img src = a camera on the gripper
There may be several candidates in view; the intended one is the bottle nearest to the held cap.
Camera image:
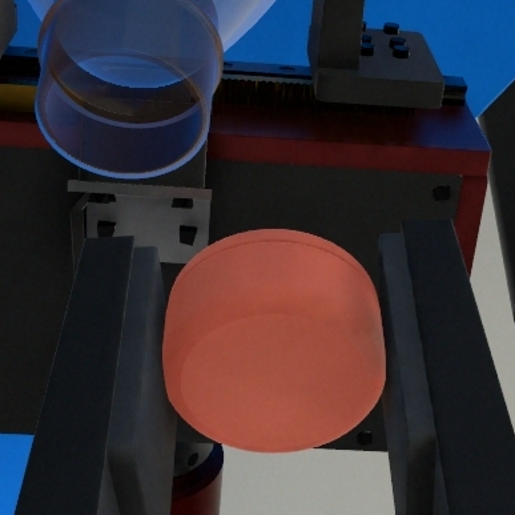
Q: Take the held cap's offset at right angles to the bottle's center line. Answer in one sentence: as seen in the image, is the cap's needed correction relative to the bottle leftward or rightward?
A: Its needed correction is leftward.

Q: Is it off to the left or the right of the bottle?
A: right

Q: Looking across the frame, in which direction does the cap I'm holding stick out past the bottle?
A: To the right.

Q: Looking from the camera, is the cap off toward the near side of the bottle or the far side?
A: Far side

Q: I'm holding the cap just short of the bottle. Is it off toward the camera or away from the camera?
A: It's off away from the camera.

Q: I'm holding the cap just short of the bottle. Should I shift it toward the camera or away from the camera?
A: I should shift it toward the camera.

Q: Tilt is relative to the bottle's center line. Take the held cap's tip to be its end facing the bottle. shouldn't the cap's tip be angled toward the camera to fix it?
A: yes
